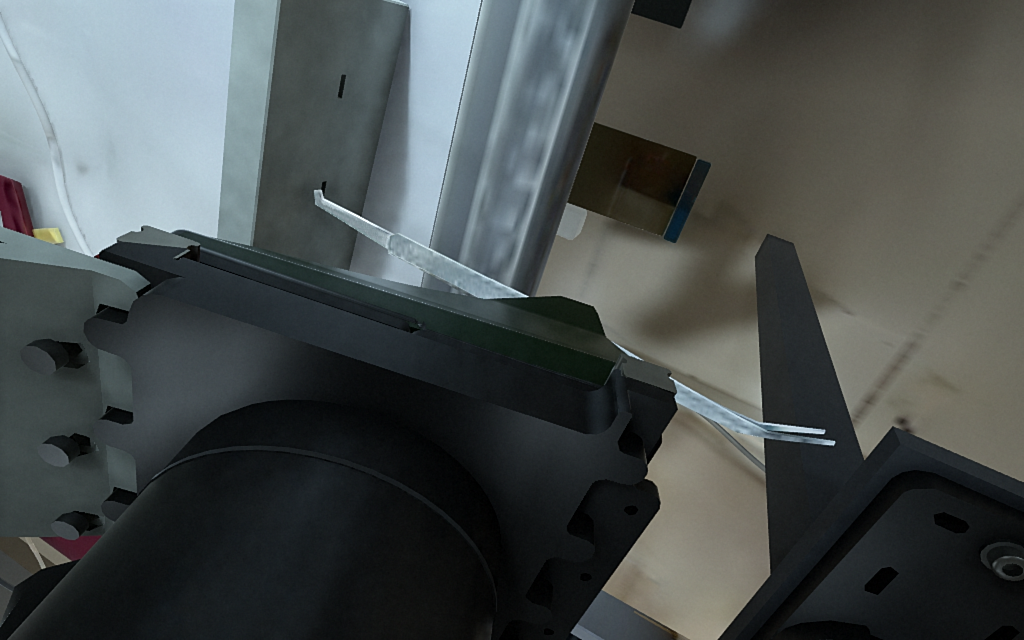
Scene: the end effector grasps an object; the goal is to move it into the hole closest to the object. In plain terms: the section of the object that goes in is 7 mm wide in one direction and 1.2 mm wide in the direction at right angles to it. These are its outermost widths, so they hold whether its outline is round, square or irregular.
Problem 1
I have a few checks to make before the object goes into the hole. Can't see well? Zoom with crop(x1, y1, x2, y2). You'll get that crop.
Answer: crop(240, 120, 380, 260)
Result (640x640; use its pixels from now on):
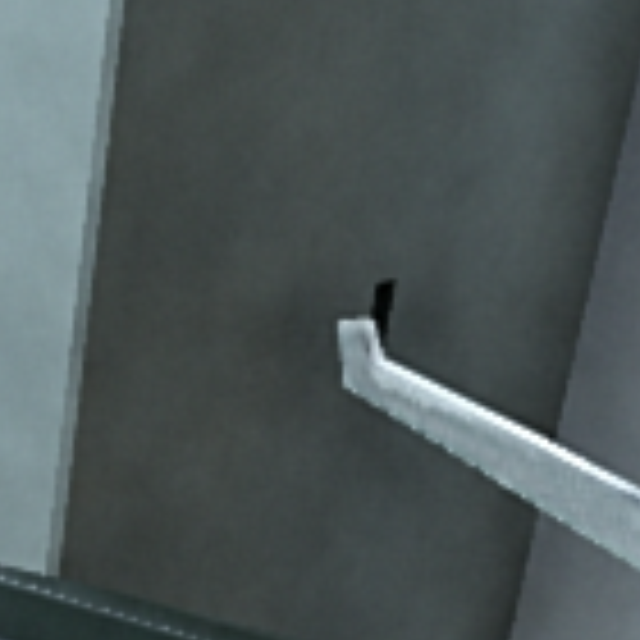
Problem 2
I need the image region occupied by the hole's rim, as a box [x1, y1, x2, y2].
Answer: [360, 278, 396, 371]
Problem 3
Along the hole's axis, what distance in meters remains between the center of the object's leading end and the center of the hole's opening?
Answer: 0.002 m
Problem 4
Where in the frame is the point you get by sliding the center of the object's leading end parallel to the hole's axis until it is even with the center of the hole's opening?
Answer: (317, 332)
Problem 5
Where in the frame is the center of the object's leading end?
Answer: (338, 344)
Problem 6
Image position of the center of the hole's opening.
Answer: (378, 325)
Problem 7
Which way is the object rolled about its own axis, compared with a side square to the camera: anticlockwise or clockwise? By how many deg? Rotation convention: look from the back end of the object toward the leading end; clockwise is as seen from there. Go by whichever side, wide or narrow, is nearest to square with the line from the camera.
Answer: 28° anticlockwise
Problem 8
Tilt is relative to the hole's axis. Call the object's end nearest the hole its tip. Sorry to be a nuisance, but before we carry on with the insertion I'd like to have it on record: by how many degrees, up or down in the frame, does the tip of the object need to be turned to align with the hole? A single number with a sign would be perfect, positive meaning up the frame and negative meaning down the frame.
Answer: +2°
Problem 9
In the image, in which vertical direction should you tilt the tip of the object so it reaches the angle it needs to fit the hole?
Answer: Up
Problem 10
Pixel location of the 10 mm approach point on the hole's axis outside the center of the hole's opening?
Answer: (471, 377)
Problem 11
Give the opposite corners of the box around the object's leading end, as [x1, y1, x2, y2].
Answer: [328, 311, 348, 378]
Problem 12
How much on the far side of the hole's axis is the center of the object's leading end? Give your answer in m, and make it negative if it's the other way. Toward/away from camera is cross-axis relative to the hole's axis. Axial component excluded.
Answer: -0.007
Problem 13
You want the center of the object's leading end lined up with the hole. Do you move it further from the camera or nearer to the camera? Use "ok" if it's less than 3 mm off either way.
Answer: further
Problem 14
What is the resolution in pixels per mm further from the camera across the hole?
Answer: 7.1
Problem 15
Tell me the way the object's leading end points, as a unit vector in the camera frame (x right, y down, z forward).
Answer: [-0.87, -0.46, 0.17]
